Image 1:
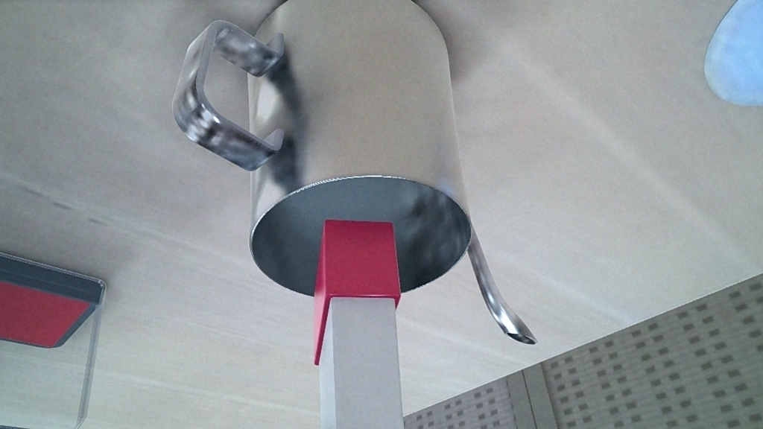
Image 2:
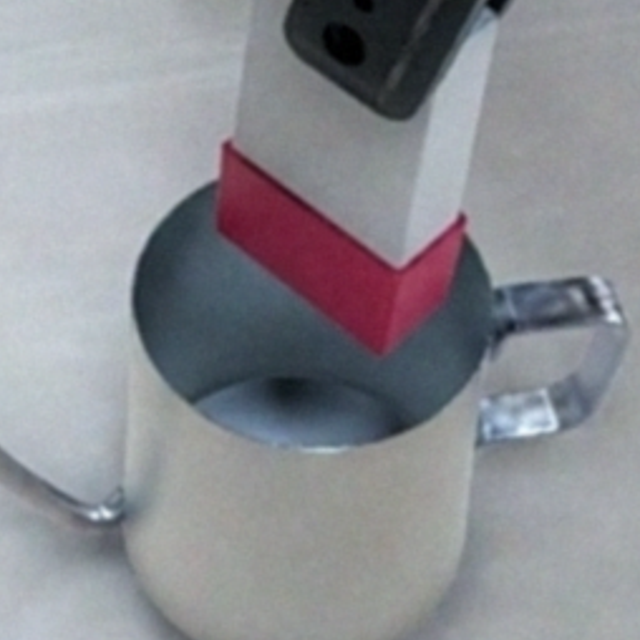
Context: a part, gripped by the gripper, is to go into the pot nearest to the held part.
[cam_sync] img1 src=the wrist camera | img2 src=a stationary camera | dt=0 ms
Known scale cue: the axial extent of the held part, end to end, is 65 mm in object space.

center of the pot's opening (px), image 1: (362, 247)
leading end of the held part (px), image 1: (350, 262)
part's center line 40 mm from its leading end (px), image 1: (357, 402)
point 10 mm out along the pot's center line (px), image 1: (364, 277)
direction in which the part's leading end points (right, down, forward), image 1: [-0.07, -0.77, 0.63]
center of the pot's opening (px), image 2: (312, 295)
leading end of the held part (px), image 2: (328, 264)
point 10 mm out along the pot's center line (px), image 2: (315, 259)
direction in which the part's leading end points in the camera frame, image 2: [-0.03, 0.60, 0.80]
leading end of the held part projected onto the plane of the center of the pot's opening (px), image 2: (326, 282)
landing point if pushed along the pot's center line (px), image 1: (349, 246)
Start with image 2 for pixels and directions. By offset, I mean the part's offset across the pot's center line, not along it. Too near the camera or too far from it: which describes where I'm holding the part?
Too far from it.
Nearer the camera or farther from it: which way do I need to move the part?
Nearer the camera.
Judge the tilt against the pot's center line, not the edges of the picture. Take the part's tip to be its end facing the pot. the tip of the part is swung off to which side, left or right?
left
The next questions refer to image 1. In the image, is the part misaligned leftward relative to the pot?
Yes
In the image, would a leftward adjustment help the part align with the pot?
No
